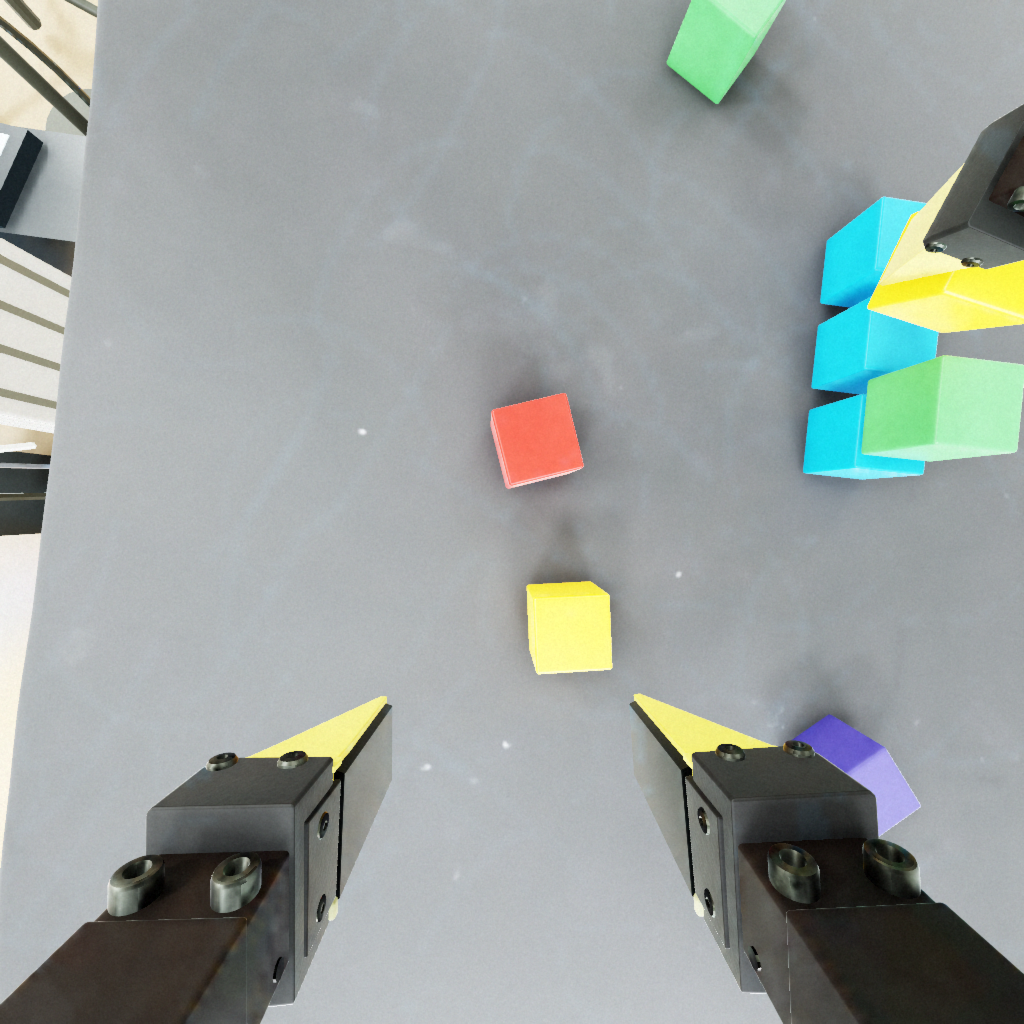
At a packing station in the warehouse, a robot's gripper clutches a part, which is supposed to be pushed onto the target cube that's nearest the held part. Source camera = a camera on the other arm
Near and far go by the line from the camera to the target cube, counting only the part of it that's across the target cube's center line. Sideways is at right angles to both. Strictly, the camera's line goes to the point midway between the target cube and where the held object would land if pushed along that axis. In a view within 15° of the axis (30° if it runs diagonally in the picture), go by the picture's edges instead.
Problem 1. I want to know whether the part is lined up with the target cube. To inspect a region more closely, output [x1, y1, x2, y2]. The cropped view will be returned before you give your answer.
[680, 140, 1010, 470]
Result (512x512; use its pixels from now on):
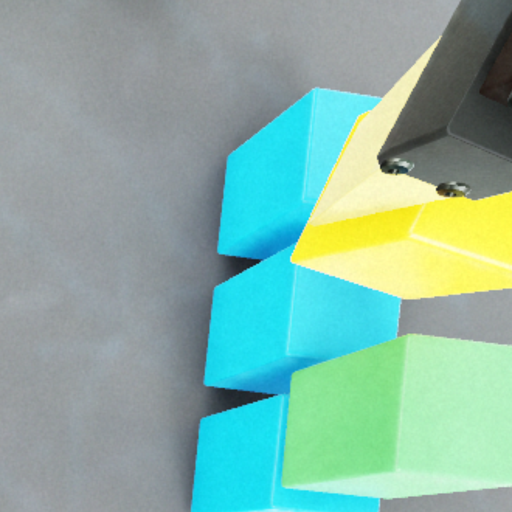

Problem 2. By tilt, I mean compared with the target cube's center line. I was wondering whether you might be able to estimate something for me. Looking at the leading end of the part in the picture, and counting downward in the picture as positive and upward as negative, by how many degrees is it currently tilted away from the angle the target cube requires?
-12.6°

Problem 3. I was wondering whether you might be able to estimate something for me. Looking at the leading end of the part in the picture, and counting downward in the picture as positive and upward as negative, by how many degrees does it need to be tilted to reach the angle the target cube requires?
+12.6°

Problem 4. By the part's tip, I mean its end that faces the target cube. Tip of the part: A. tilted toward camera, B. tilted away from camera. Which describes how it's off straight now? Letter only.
B

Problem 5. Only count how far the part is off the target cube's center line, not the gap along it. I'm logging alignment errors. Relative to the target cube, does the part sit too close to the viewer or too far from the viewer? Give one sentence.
It sits too close to the viewer.

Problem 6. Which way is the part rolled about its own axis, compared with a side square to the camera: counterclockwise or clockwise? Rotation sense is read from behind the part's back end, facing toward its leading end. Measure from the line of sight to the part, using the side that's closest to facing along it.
clockwise

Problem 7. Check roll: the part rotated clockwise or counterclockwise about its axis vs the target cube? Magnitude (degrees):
9.5° clockwise

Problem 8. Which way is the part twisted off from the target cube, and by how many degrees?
Clockwise, 9.5°

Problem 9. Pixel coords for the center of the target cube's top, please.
[347, 304]

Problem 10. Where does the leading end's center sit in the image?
[382, 210]

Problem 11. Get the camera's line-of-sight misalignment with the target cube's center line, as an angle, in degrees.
47.2
